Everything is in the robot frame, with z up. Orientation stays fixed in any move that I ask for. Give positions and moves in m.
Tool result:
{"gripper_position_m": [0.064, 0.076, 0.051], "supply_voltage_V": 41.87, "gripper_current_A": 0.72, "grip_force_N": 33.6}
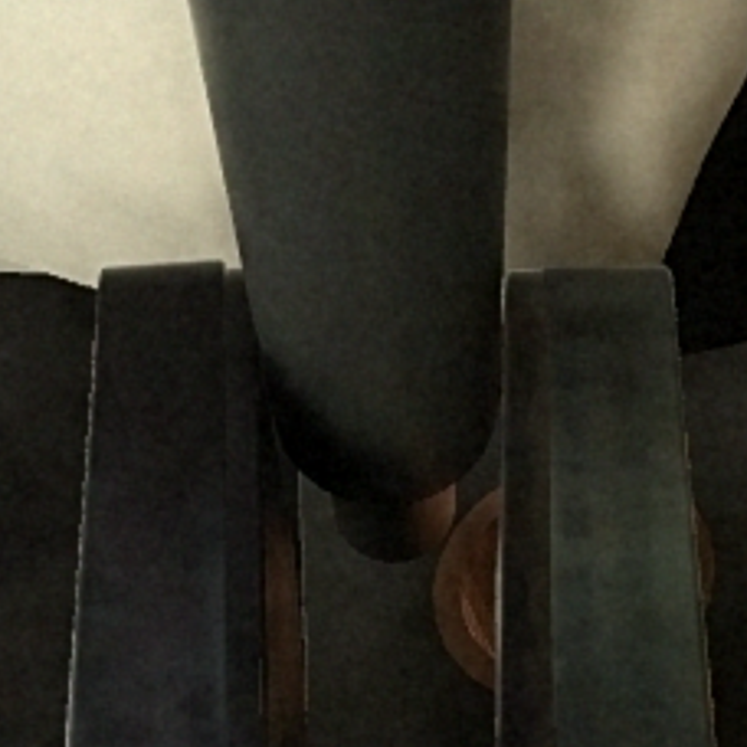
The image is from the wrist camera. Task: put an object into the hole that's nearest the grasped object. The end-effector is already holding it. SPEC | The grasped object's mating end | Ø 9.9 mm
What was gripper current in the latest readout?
0.72 A
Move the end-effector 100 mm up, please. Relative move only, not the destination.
[0.000, 0.000, 0.100]
